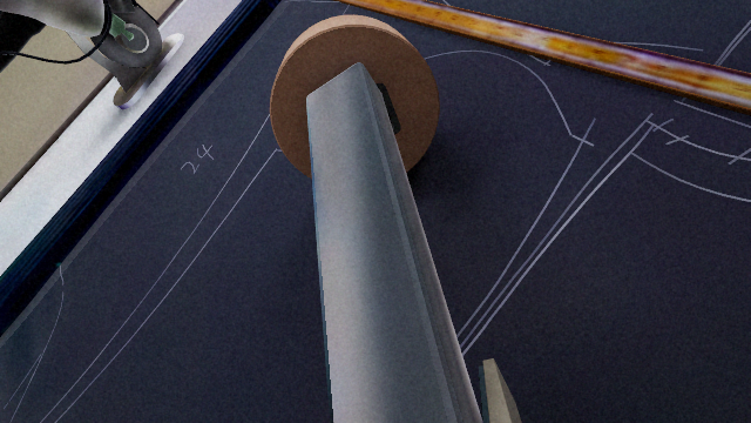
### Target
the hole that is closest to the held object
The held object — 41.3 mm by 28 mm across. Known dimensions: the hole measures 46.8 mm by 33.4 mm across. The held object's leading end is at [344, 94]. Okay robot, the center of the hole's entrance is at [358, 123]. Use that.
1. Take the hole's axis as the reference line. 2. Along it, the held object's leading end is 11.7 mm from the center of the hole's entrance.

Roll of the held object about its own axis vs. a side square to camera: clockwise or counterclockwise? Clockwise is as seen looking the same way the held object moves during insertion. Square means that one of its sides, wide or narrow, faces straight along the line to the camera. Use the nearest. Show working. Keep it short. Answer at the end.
Across its leading end, its midline runs from [319, 110] to [370, 77]
Square to the camera, that would run from [313, 99] to [374, 88]
So it's rolled about 25° counterclockwise
Final answer: Counterclockwise
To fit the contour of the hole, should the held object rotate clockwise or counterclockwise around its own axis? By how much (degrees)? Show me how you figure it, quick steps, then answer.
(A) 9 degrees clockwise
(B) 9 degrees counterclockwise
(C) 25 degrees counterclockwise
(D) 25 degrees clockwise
Across its leading end, its midline runs from [319, 110] to [370, 77]
Matched to the hole, that would run from [316, 106] to [372, 81]
So it's rolled about 9° counterclockwise
Final answer: A
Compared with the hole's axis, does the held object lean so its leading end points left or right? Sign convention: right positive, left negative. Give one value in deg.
-1
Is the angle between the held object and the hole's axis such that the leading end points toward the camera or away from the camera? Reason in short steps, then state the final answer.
Leading end at [344, 94]
50 mm back along its center line: [355, 151]
If it were straight, that would be at [348, 130]
The difference has a component of 23.6 px away from the camera
At about 1.76 px/mm, that's 23.6 / 1.76 = 13.4 mm
Its tail end leans asin(13.4 / 50) = 16° that way, so its leading end points toward the camera
Final answer: Toward
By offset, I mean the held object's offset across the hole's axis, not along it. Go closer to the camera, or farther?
Farther.
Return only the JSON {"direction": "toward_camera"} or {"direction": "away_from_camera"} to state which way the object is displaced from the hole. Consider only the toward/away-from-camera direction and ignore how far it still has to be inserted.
{"direction": "toward_camera"}
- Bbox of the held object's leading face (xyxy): [305, 59, 381, 123]
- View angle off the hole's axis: 25 degrees
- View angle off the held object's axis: 35 degrees
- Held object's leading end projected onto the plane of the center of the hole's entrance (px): [343, 88]
